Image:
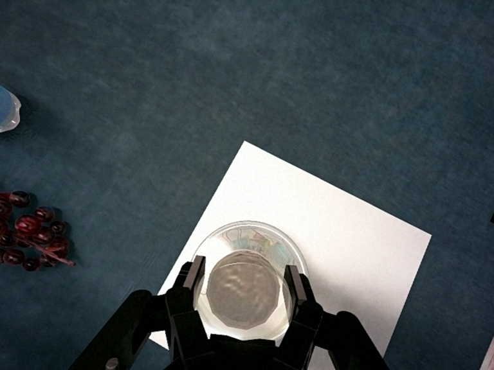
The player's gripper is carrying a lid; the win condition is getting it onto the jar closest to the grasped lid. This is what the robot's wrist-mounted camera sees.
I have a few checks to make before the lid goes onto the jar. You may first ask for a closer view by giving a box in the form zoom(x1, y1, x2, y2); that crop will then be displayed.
zoom(170, 210, 330, 370)
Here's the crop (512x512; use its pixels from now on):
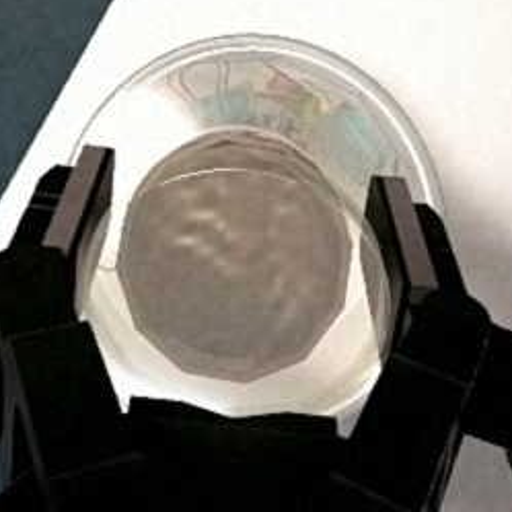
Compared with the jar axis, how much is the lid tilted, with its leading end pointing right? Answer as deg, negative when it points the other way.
0.9
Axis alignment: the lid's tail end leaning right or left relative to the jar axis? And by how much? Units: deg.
0.9° left
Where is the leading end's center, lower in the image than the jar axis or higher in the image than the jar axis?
lower
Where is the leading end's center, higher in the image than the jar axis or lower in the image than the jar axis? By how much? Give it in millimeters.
2.7 mm lower
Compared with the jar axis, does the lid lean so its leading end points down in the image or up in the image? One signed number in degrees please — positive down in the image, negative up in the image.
-22.8
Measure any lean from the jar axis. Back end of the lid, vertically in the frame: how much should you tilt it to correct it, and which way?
22.8°, up
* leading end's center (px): (234, 287)
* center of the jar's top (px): (234, 255)
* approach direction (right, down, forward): [-0.01, 0.20, 0.98]
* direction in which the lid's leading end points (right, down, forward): [0.00, -0.19, 0.98]
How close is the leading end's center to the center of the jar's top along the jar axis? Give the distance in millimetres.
Unclear when looking along the axis: roughly 18 to 41 mm. A side view would help.
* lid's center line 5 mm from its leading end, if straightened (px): (234, 292)
